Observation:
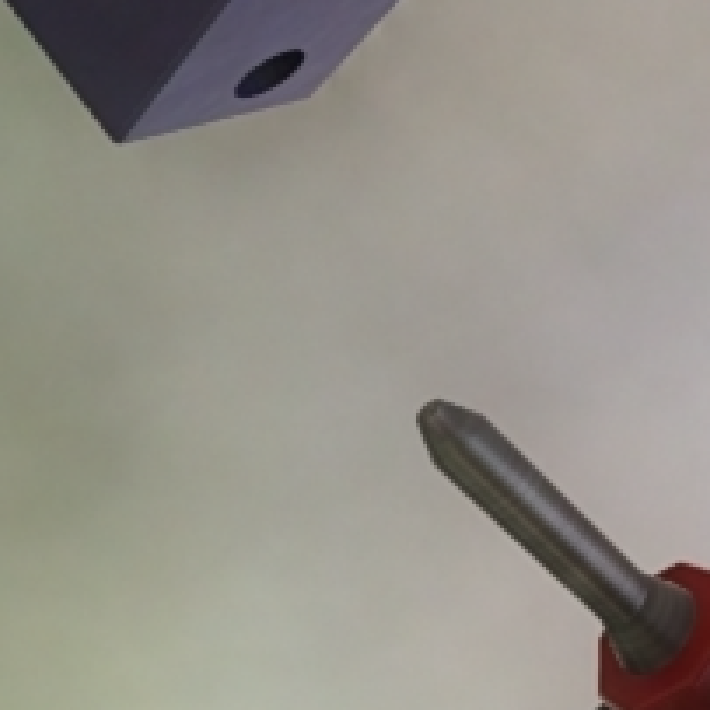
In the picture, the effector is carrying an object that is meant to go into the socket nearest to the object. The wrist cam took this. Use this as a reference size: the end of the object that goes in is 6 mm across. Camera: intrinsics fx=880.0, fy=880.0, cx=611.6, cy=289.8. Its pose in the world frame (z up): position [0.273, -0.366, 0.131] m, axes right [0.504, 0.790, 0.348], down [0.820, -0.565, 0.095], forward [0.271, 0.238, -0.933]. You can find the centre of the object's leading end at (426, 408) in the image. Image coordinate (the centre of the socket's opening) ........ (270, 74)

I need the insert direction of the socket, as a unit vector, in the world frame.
[-0.98, -0.02, -0.21]
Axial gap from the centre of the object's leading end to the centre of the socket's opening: 31.7 mm
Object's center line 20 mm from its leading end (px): (573, 549)
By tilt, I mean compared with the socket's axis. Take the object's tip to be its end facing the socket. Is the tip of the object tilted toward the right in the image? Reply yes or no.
no
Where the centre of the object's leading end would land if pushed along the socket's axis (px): (195, 100)
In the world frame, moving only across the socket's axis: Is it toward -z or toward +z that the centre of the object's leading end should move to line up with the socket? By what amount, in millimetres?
3.9 mm -z
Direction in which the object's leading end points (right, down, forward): [-0.61, -0.71, -0.37]
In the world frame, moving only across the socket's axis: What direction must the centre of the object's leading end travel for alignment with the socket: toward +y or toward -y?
+y
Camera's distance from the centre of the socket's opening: 8.5 cm
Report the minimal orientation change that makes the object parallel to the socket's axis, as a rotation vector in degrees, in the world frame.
[2, -16, -8]
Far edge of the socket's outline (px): (277, 86)
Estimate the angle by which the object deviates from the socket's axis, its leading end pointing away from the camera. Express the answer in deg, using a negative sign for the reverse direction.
-16
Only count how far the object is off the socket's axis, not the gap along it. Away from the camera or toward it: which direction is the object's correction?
Away from the camera.
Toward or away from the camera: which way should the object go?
Away from the camera
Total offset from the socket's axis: 7.6 mm
